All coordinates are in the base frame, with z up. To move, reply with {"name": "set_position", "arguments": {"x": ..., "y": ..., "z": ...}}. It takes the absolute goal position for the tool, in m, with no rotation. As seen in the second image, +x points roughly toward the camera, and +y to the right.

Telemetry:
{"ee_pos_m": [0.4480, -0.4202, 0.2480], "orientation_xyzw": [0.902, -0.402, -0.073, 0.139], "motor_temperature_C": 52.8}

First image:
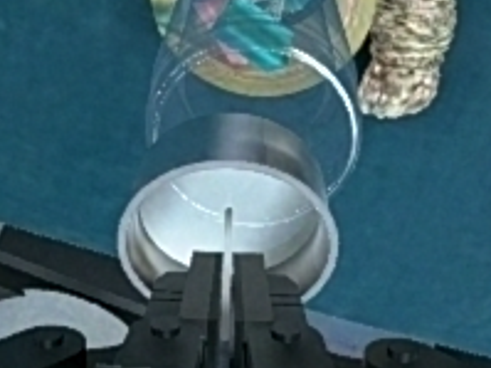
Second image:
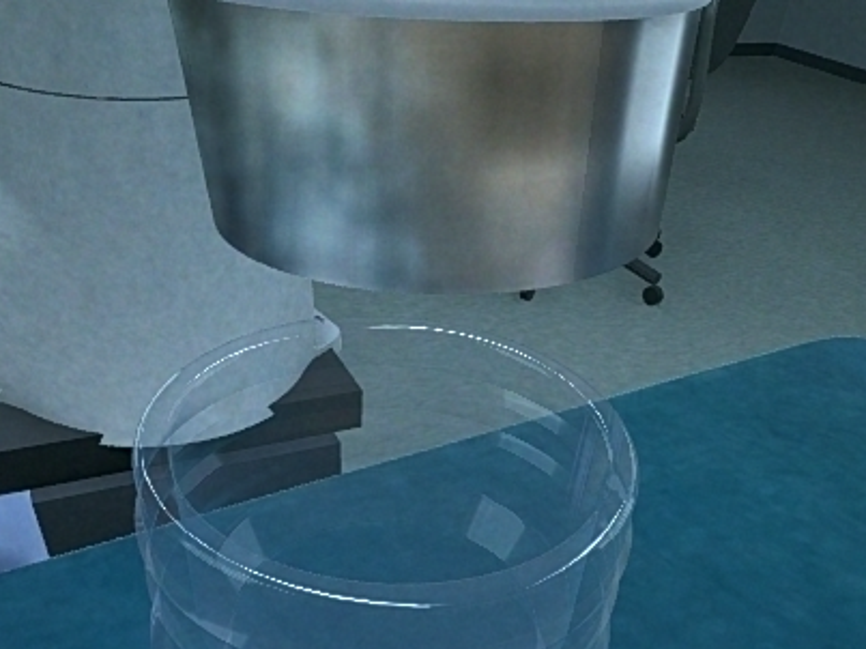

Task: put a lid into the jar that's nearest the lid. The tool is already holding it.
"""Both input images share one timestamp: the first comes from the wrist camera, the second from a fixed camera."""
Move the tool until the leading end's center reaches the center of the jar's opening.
{"name": "set_position", "arguments": {"x": 0.4521, "y": -0.4241, "z": 0.2221}}

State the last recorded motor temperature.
52.8 C

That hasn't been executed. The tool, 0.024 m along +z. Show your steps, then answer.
Now at [0.4480, -0.4202, 0.2480]
Move by [0.0000, 0.0000, 0.0240]
x: 0.4480 + 0.0000 = 0.4480
y: -0.4202 + 0.0000 = -0.4202
z: 0.2480 + 0.0240 = 0.2720
Final answer: {"name": "set_position", "arguments": {"x": 0.4480, "y": -0.4202, "z": 0.2720}}
